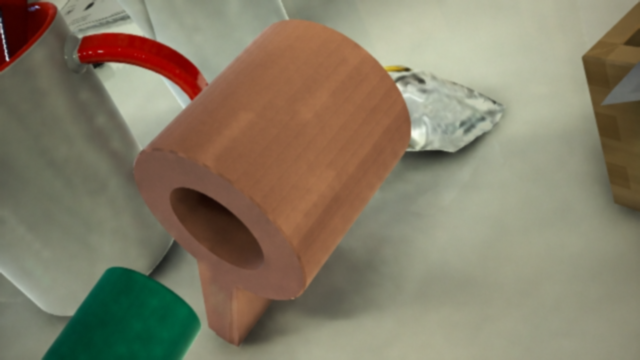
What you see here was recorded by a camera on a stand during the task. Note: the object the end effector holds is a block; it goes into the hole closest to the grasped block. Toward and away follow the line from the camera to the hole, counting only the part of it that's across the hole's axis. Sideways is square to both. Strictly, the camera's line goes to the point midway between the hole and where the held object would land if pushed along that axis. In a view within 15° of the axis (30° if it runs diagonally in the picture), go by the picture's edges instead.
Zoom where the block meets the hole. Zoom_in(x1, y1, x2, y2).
zoom_in(50, 50, 360, 360)
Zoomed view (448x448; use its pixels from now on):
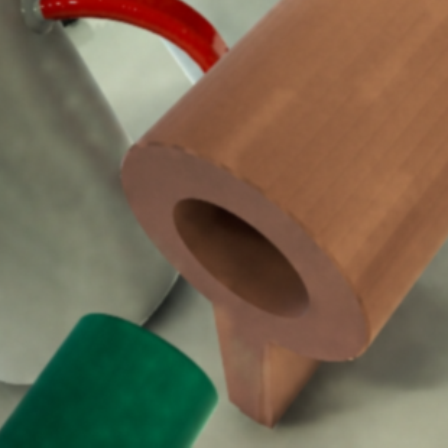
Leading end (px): (151, 359)
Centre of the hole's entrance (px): (240, 260)
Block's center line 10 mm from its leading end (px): (119, 407)
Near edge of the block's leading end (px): (168, 339)
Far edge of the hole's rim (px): (220, 282)
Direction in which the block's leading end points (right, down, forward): [0.43, -0.74, 0.52]
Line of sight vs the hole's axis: 68°
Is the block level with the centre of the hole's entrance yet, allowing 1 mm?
No
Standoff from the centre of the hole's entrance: 25 mm
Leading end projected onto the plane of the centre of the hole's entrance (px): (238, 258)
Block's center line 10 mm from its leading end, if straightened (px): (113, 404)
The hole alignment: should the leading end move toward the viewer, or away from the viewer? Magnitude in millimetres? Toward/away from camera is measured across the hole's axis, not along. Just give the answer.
0 mm
